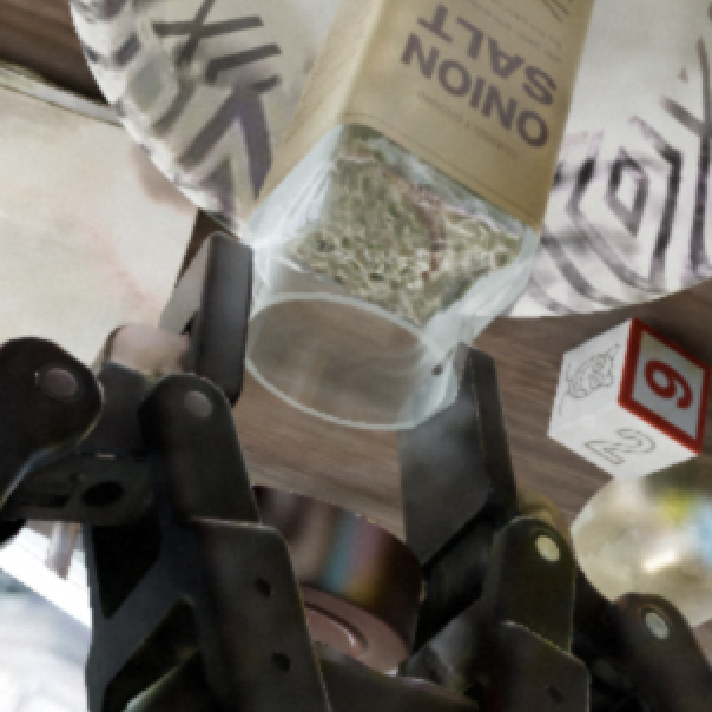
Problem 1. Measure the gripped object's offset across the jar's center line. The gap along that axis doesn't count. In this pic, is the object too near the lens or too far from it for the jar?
Too far
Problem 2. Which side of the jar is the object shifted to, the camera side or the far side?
The far side, 2.6 mm.
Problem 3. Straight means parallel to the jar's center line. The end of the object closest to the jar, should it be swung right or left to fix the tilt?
It should be swung right.
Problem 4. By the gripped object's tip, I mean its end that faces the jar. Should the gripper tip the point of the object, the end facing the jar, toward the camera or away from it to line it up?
Away from it
